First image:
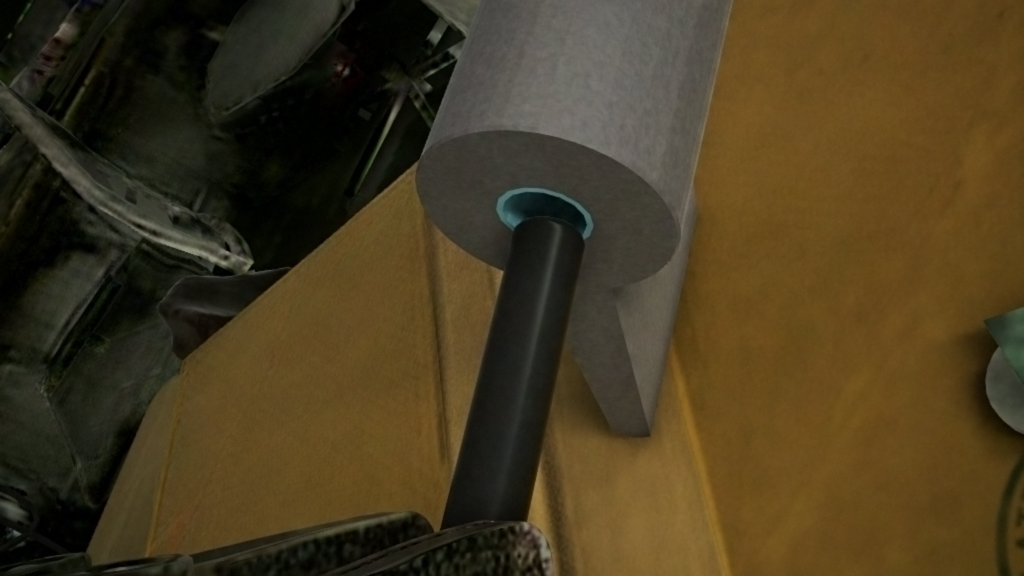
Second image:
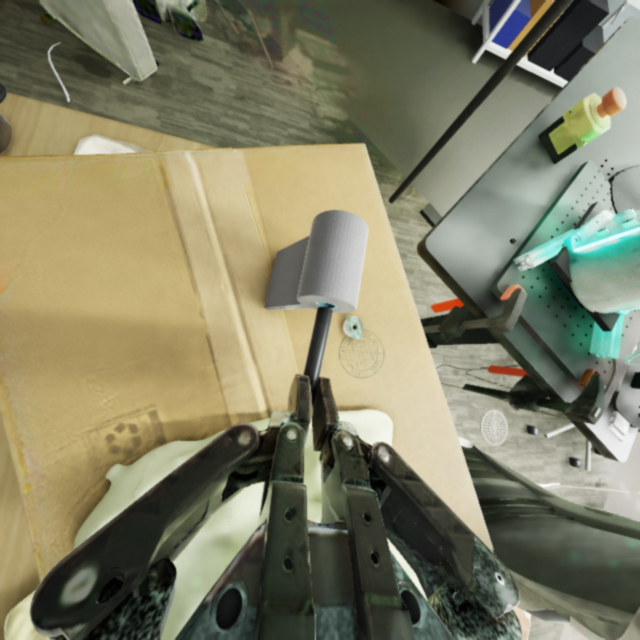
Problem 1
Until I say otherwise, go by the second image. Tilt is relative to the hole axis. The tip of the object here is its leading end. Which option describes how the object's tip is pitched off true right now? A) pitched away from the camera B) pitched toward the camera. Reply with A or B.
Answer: B

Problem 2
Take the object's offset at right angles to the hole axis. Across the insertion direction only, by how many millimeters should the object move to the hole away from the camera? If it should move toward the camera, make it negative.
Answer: -1.6 mm
